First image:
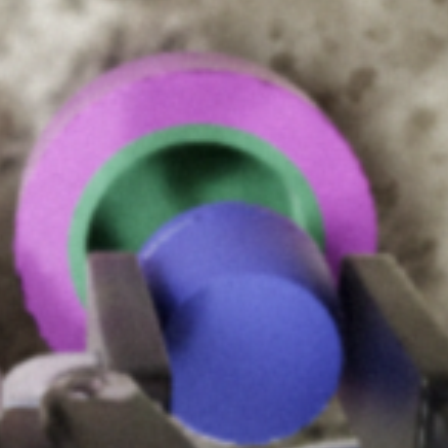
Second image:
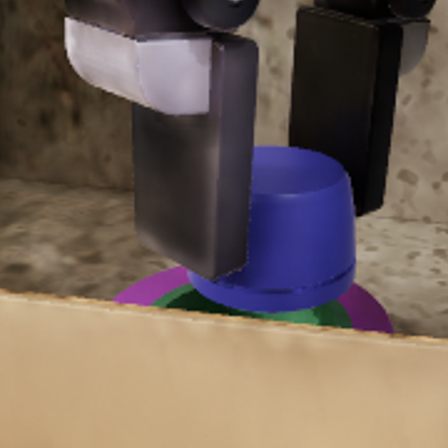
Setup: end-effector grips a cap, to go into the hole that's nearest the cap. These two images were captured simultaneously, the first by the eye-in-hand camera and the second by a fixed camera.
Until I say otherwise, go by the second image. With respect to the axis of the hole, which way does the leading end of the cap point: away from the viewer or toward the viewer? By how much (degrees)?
0°
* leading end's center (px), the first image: (227, 297)
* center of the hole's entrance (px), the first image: (196, 249)
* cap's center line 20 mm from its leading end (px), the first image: (248, 355)
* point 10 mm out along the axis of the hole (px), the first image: (204, 272)
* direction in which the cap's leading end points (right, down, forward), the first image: [0.00, -0.25, 0.97]
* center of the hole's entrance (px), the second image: (247, 324)
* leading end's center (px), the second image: (273, 273)
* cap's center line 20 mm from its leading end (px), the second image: (275, 175)
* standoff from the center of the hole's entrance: 11.8 mm
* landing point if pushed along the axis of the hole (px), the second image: (272, 324)
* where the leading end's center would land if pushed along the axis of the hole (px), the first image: (216, 269)
